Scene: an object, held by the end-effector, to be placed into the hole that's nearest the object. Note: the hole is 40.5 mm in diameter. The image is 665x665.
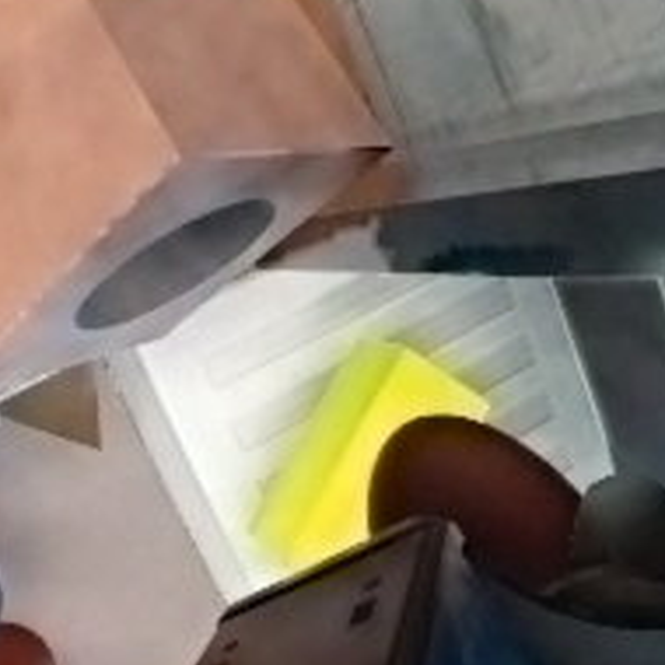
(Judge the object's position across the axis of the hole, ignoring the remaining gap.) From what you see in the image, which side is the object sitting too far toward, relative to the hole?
The right

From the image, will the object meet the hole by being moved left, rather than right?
Yes

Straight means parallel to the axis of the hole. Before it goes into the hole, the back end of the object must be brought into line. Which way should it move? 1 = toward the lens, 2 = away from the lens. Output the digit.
2

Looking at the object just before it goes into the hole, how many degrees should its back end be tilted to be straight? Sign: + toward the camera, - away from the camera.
-3°

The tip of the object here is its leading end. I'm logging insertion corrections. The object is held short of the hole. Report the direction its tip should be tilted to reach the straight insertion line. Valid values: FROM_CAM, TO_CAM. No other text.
TO_CAM
